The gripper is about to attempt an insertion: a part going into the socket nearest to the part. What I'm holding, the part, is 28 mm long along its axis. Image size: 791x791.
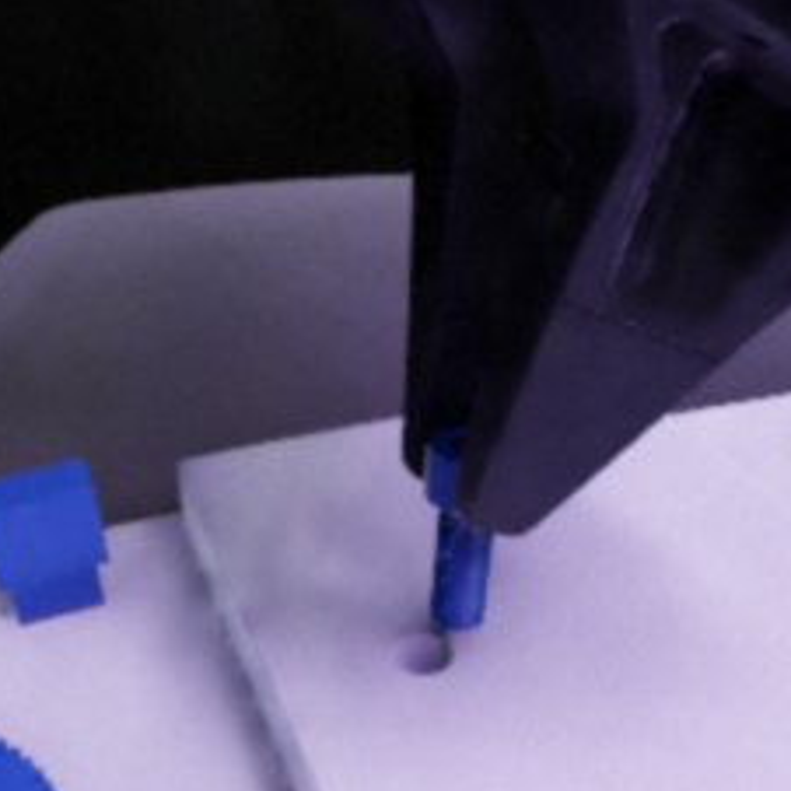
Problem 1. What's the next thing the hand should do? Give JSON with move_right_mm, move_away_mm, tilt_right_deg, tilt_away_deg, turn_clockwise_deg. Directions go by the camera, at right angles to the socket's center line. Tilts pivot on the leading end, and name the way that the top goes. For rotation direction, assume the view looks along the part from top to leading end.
{"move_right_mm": -4.9, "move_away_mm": -5.9, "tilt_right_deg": -2, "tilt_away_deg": -3, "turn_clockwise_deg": 0}
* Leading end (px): (457, 616)
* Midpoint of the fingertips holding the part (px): (468, 507)
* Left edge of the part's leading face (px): (429, 614)
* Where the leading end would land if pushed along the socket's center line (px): (456, 630)
